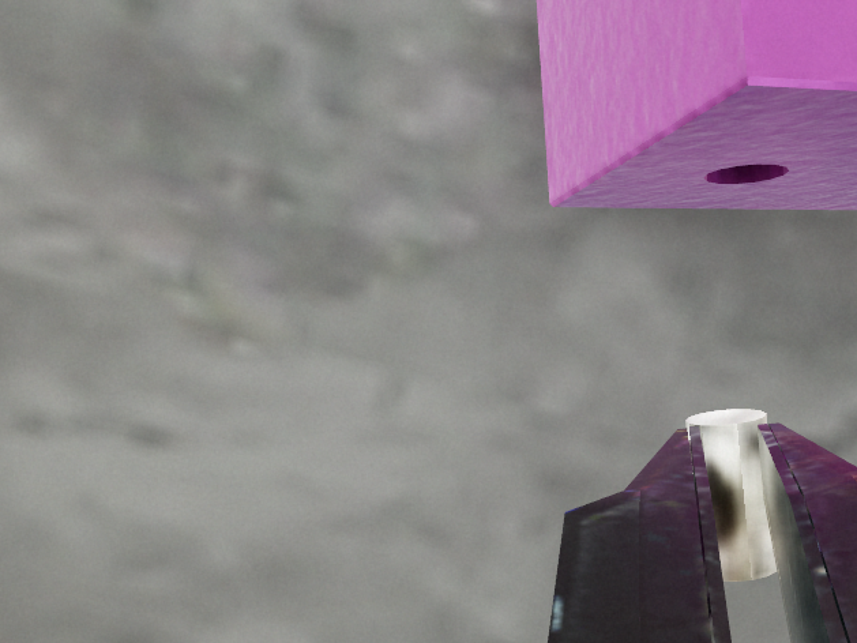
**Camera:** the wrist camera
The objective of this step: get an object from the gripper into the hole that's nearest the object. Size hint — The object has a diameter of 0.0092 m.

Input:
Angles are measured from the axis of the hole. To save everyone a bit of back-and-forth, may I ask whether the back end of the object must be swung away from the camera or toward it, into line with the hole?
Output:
Toward

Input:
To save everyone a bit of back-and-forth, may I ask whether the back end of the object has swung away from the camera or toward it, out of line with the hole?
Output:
Away

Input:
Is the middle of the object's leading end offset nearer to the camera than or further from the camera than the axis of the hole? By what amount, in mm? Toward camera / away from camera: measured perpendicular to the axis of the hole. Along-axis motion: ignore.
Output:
6.6 mm nearer

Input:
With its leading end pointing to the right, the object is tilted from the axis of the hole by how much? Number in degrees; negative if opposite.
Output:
-1

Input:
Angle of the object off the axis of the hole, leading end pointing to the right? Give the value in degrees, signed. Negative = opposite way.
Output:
-1

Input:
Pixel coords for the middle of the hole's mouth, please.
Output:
x=746, y=174

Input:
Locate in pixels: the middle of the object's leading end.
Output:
x=725, y=417

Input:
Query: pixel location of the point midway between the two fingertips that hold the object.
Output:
x=728, y=445

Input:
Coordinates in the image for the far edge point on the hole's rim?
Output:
x=746, y=183

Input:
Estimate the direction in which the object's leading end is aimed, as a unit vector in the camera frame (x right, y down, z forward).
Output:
[-0.10, -0.99, -0.09]

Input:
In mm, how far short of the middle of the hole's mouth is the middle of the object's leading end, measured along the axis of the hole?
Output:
29.1 mm

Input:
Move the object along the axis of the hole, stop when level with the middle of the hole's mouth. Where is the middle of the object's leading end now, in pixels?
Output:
x=705, y=166
